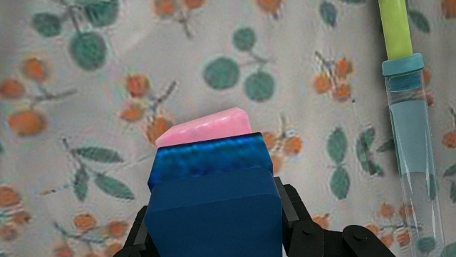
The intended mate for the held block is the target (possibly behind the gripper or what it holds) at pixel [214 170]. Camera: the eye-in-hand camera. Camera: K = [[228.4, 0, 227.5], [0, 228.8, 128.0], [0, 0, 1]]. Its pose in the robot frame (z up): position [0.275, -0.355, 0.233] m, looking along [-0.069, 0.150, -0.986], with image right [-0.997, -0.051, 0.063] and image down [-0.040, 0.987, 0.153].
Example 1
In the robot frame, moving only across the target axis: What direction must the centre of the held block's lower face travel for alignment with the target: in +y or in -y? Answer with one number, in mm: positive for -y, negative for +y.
-1.0
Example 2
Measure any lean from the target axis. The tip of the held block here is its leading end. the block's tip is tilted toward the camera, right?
yes
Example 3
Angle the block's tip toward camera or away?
away
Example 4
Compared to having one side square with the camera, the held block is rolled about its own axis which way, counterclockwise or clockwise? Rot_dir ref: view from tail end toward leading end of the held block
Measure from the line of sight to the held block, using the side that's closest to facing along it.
Counterclockwise
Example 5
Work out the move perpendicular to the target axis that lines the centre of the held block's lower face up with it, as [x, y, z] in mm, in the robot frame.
[2.1, 1.0, 0.0]
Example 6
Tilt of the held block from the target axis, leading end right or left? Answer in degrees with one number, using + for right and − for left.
-1
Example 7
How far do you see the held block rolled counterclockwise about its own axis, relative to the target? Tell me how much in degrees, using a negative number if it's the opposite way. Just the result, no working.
-8
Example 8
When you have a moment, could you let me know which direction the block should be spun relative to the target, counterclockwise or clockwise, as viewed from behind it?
Counterclockwise
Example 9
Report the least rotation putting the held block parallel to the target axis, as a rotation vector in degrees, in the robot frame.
[21, 3, 0]
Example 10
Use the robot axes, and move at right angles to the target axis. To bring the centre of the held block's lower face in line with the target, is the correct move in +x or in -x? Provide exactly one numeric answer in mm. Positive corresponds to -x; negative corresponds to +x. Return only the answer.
-2.1
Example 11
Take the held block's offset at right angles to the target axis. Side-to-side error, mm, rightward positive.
2.2 mm
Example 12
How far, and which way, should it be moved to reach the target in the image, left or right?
2.2 mm left
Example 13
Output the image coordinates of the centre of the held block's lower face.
(217, 176)
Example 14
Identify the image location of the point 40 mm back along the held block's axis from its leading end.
(220, 228)
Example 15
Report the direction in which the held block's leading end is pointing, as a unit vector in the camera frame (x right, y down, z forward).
[-0.08, -0.50, 0.86]
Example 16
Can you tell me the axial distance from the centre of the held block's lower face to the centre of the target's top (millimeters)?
15.1 mm
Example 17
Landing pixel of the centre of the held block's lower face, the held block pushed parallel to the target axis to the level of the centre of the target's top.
(217, 169)
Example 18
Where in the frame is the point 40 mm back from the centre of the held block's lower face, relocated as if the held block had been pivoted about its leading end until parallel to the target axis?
(218, 205)
